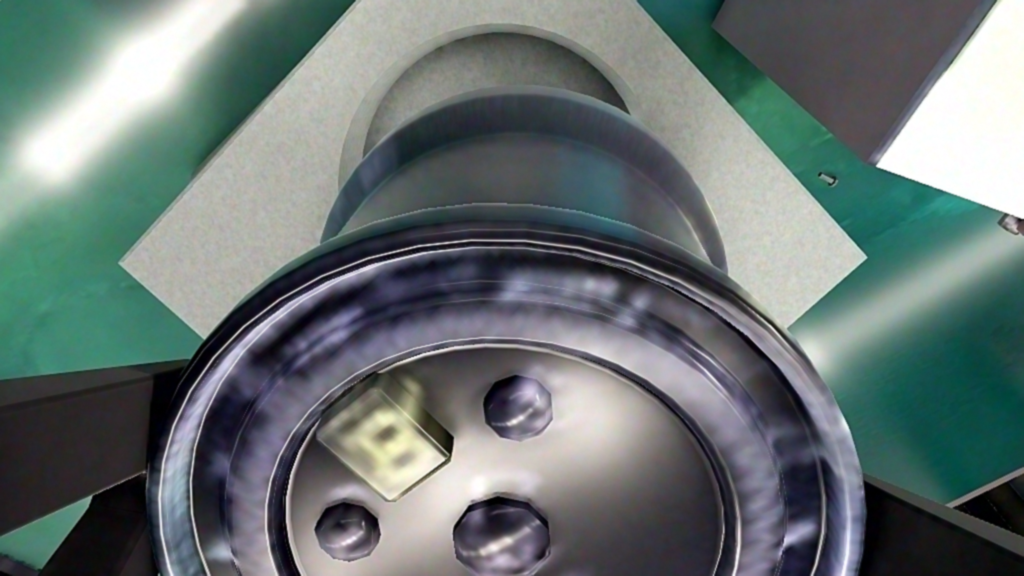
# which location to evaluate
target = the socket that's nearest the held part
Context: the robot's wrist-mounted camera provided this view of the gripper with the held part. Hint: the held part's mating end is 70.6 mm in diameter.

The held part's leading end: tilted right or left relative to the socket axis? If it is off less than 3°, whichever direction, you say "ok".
ok
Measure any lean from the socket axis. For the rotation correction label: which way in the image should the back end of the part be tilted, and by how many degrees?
Right, 2.1°
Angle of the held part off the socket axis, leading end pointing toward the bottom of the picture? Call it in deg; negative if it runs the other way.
-9.8
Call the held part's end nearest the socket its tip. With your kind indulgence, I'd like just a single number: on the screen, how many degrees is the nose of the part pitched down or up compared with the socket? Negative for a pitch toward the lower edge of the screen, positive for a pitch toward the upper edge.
+9.8°
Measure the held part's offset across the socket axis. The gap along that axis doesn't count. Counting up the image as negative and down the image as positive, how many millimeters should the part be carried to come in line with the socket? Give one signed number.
-11 mm
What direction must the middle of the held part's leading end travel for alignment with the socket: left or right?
Left
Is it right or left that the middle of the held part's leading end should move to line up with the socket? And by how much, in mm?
5 mm left
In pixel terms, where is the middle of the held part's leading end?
(521, 279)
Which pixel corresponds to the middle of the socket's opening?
(500, 193)
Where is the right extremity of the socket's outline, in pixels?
(663, 193)
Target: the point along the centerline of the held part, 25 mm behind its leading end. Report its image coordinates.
(516, 342)
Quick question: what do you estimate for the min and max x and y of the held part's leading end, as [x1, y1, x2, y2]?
[331, 83, 716, 440]
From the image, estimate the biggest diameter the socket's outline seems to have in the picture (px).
326
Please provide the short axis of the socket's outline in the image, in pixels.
323
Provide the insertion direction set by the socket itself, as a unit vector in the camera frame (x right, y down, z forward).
[0.01, -0.24, 0.97]
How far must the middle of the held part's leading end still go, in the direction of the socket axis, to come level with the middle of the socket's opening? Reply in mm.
Unclear from nearly end-on: probably 24 to 43 mm. A side view would settle it.
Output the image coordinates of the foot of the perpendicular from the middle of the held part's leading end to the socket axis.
(496, 217)
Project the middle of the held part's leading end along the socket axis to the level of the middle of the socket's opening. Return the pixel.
(520, 245)
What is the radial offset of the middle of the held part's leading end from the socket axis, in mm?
12
